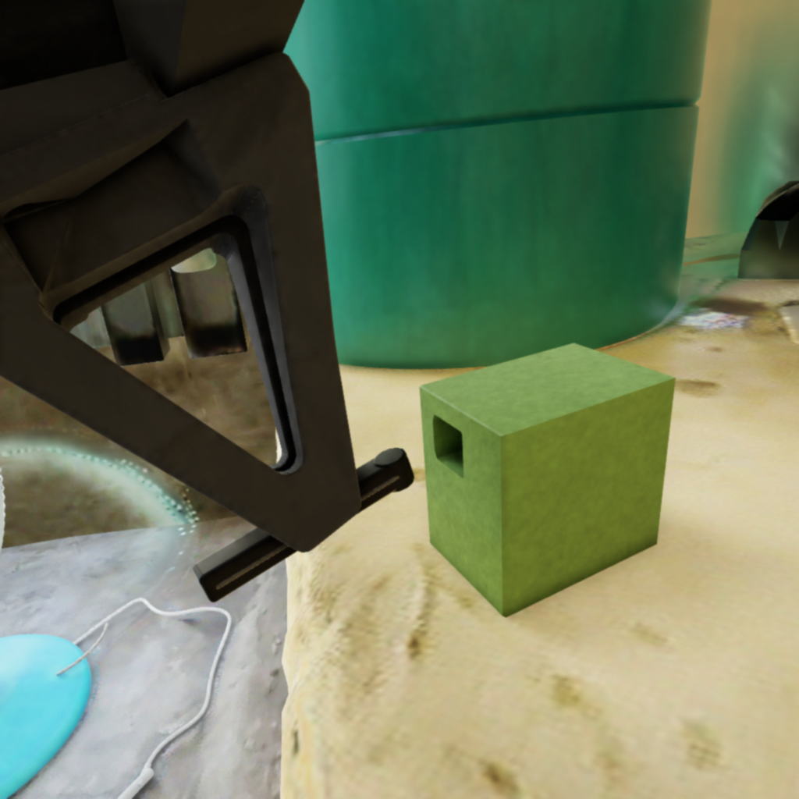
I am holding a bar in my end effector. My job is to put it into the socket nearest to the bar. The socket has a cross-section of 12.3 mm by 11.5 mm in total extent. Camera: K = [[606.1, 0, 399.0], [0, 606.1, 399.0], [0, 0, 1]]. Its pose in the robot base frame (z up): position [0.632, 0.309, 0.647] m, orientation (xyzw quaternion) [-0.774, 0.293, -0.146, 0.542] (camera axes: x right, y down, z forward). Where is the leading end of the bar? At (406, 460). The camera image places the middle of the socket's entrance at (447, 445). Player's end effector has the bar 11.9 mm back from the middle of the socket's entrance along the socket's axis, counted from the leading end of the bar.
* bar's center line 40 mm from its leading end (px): (234, 565)
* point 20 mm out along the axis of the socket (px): (367, 472)
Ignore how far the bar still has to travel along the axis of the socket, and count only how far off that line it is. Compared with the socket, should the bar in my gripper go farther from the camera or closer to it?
It should go farther from the camera.
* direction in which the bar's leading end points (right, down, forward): [0.81, -0.45, 0.38]
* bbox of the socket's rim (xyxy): [432, 412, 463, 479]
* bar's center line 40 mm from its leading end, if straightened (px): (217, 523)
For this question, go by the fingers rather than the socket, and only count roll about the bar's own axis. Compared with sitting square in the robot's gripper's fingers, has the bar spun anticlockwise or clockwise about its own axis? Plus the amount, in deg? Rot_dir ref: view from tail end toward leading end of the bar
clockwise, 15°
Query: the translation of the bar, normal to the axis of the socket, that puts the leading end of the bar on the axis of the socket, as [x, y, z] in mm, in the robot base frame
[0.5, 2.8, -1.2]
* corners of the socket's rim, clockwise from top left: (432, 412), (462, 432), (463, 479), (434, 457)
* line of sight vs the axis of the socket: 63°
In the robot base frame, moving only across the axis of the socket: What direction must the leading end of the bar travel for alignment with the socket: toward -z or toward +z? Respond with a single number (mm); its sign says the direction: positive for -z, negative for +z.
+1
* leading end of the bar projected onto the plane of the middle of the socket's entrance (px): (454, 445)
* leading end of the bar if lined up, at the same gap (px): (400, 460)
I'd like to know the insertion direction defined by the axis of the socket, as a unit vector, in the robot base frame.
[0.98, -0.17, 0.00]
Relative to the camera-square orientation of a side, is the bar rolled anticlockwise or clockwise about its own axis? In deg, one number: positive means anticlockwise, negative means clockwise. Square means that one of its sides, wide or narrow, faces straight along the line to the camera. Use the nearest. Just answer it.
-31
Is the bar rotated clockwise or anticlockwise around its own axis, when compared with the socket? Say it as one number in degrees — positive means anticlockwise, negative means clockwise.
+6
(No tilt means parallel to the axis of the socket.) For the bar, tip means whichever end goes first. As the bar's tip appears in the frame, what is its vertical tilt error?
Tip tilted up
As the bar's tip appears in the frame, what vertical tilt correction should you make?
Tip tilted down
